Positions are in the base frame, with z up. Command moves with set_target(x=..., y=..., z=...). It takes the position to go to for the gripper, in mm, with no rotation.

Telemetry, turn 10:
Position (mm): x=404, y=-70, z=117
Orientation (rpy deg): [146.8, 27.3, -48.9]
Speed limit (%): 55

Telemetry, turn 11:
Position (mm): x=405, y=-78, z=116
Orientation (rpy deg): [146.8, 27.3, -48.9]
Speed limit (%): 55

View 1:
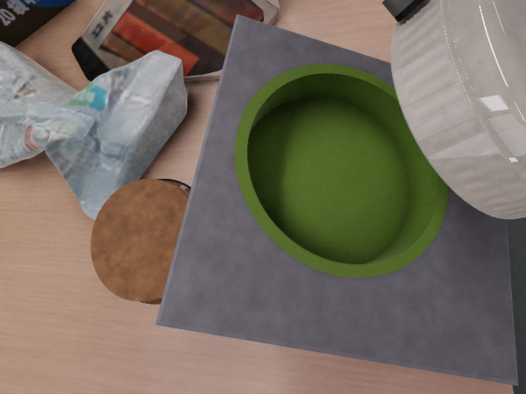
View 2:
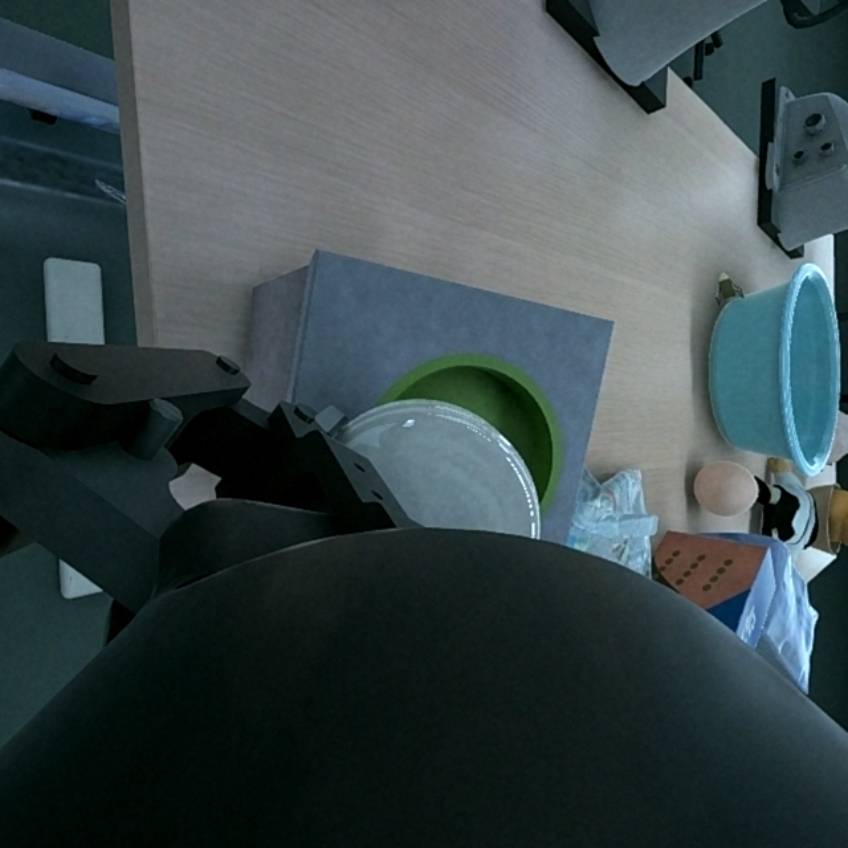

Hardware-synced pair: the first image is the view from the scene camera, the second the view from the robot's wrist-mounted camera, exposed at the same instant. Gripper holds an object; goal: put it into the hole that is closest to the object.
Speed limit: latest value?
55%
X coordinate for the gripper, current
405 mm
